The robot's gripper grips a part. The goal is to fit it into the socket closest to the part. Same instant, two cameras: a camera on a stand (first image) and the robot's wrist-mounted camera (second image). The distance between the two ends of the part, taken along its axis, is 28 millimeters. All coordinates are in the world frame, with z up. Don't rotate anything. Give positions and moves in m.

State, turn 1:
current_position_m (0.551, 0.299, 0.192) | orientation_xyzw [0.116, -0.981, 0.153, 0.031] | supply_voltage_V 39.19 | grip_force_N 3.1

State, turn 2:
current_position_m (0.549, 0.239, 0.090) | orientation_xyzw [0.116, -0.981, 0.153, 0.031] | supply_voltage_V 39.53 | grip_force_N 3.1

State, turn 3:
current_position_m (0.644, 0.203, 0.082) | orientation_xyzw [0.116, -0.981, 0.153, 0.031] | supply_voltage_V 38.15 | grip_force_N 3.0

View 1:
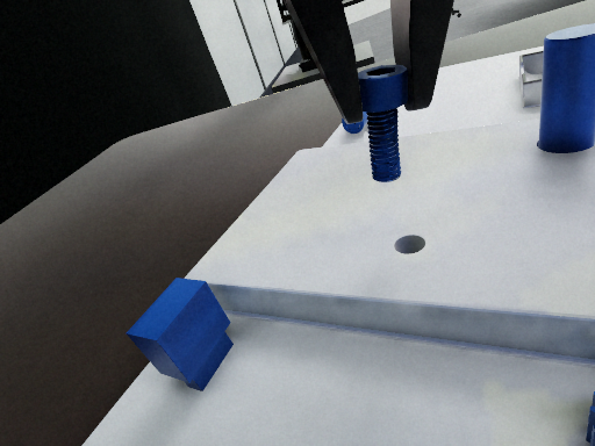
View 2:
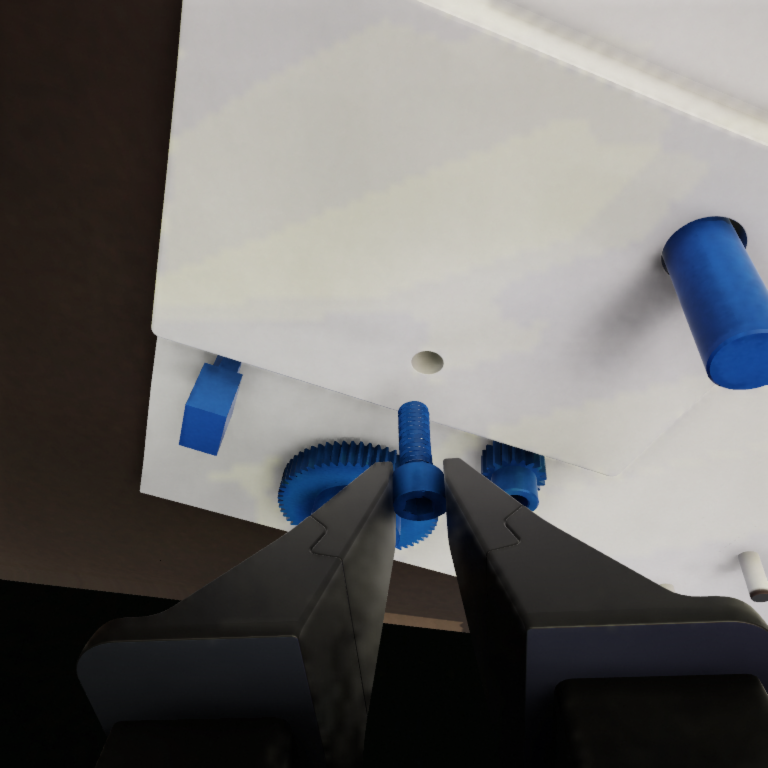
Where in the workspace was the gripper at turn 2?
(0.549, 0.239, 0.090)

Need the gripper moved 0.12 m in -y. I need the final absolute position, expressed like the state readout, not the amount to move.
(0.644, 0.083, 0.082)

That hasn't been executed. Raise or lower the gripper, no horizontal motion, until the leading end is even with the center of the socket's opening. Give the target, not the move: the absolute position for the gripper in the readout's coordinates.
(0.644, 0.203, 0.060)
